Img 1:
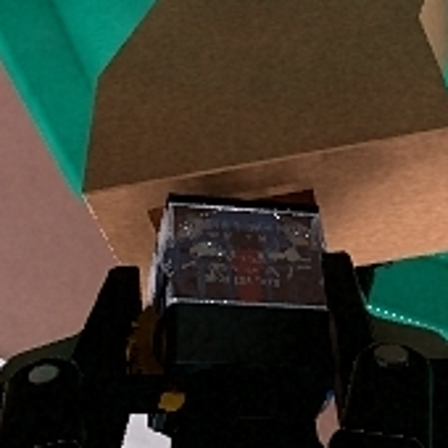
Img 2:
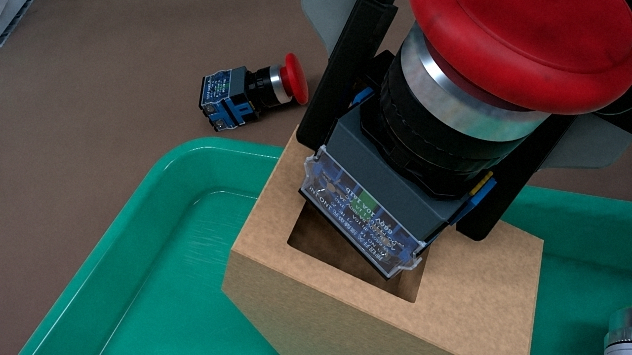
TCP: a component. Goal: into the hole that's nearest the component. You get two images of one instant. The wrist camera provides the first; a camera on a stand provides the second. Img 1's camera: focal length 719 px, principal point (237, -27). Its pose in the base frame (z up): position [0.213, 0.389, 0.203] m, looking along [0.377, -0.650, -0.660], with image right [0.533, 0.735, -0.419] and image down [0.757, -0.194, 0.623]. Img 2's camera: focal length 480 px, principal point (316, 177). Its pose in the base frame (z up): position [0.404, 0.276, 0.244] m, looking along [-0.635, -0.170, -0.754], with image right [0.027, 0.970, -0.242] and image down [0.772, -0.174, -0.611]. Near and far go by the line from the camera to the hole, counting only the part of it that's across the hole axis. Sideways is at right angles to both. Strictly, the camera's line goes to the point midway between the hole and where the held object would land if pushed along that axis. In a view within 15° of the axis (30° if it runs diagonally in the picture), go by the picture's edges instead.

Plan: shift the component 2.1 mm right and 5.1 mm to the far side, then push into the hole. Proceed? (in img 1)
No. Twist the component 23 deg counterclockwise, as seen from its rear end. Then make that move, and push it straight in.
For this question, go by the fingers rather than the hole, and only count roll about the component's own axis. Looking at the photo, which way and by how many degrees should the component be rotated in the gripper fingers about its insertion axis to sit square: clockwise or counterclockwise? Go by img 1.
counterclockwise, 16°
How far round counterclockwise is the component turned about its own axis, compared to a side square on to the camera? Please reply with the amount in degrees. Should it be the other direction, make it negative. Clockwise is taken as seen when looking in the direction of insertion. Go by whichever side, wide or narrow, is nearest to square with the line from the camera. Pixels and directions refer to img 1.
-13
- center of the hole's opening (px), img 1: (240, 233)
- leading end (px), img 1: (232, 236)
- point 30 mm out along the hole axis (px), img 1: (249, 358)
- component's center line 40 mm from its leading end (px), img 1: (243, 422)
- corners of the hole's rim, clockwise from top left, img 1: (145, 209), (311, 180), (327, 254), (177, 280)
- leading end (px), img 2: (373, 206)
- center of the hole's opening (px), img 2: (366, 228)
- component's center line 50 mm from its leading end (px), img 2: (456, 99)
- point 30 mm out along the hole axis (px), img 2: (407, 179)
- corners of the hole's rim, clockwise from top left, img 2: (324, 161), (438, 215), (414, 304), (285, 244)
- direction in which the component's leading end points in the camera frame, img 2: [-0.23, 0.48, 0.84]
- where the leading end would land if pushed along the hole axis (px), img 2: (368, 212)
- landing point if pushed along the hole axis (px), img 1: (231, 221)
